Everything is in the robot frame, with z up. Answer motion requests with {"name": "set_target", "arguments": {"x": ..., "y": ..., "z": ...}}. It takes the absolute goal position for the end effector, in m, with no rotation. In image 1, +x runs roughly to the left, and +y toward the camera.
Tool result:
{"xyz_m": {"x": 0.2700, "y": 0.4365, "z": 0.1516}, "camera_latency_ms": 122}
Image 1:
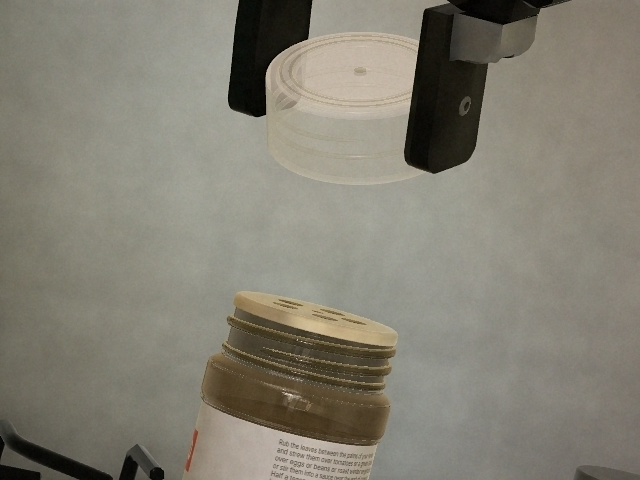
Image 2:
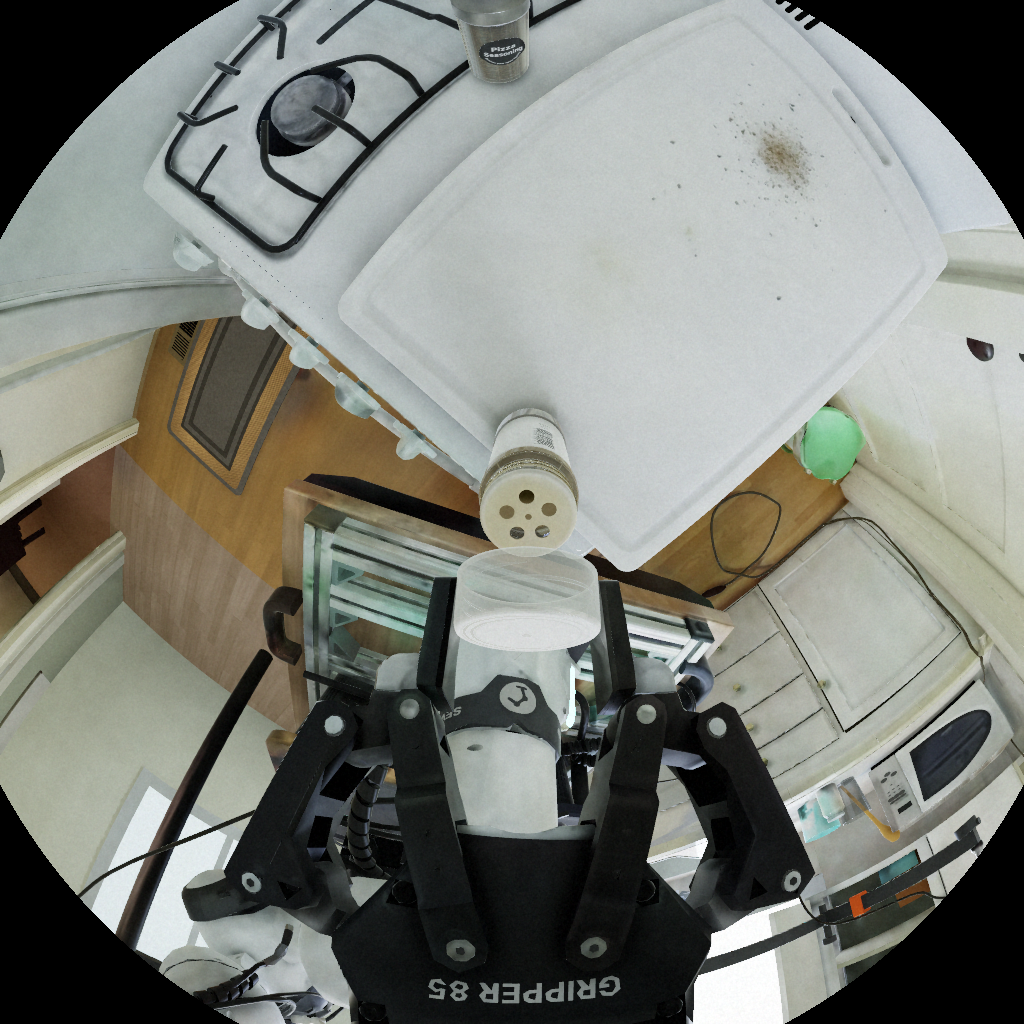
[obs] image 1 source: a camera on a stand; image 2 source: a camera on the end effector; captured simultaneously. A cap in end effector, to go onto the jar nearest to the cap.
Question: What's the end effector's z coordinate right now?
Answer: 0.1516
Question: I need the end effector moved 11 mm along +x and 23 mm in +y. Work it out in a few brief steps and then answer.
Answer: Now at {"x": 0.2700, "y": 0.4365, "z": 0.1516}
Move by {"x": 0.0110, "y": 0.0230, "z": 0.0000}
x: 0.2700 + 0.0110 = 0.2810
y: 0.4365 + 0.0230 = 0.4595
z: 0.1516 + 0.0000 = 0.1516
Answer: {"name": "set_target", "arguments": {"x": 0.2810, "y": 0.4595, "z": 0.1516}}
